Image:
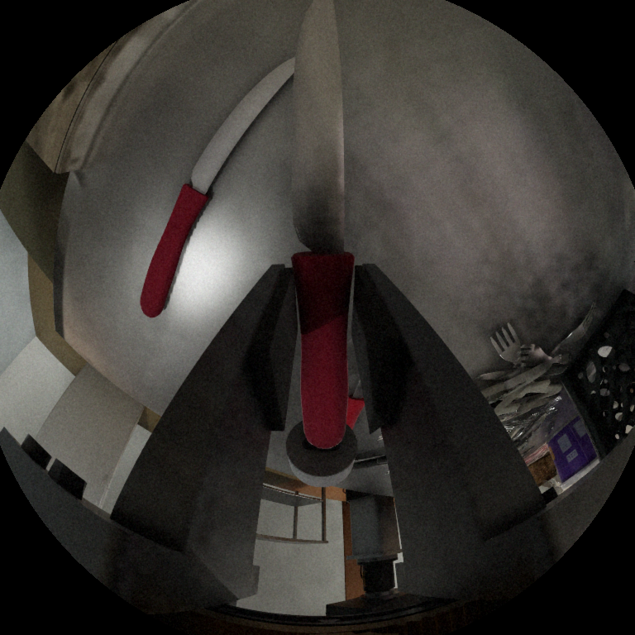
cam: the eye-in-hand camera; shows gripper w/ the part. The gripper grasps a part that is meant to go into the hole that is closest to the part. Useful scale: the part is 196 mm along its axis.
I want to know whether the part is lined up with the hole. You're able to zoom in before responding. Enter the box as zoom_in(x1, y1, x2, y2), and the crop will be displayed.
zoom_in(260, 350, 410, 500)
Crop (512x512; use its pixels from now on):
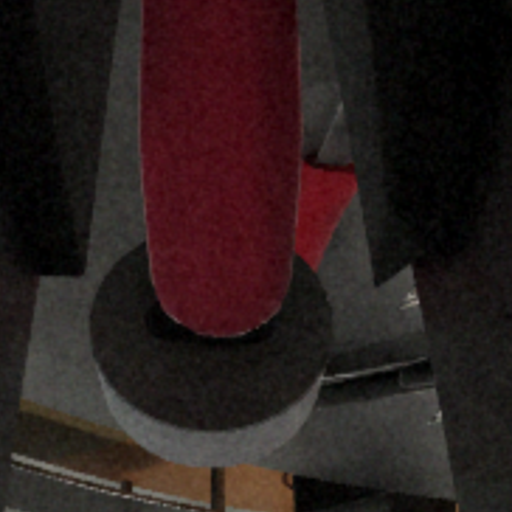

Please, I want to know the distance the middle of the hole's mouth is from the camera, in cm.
13.9 cm

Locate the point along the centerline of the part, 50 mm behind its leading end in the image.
(221, 111)

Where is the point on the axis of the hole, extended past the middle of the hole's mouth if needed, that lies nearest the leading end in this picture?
(211, 309)

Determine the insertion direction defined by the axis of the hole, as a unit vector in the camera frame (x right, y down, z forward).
[0.01, 0.84, 0.54]

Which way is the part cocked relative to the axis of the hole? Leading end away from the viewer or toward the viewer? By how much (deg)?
toward, 3°

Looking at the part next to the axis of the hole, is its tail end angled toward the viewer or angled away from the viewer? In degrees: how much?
away, 3°

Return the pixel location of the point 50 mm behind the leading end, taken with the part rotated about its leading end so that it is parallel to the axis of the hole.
(225, 128)

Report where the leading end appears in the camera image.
(220, 324)

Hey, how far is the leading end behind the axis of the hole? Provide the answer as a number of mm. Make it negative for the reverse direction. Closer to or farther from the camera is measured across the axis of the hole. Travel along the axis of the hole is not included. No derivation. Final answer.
-3

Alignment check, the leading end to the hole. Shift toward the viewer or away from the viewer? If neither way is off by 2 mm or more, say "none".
away

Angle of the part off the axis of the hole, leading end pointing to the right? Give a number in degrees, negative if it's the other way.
0

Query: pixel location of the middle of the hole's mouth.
(211, 321)

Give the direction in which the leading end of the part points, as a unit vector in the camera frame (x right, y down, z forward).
[0.02, 0.87, 0.50]

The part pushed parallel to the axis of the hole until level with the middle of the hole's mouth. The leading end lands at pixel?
(220, 335)

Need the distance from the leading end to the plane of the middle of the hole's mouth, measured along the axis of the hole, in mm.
4 mm

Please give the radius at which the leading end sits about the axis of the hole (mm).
3 mm

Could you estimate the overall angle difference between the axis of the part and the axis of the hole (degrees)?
3°
